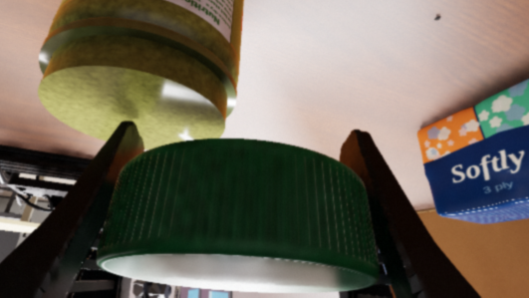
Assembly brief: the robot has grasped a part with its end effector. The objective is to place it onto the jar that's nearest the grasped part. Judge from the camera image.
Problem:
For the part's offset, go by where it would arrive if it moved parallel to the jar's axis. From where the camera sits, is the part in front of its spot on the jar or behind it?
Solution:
in front
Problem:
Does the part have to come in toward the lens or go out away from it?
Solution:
out
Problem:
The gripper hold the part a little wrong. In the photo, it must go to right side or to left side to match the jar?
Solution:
Left side
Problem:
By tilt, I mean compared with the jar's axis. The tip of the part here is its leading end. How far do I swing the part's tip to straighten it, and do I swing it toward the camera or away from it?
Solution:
8°, toward the camera
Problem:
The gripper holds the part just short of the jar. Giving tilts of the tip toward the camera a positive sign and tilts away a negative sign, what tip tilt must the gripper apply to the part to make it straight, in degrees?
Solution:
+8°
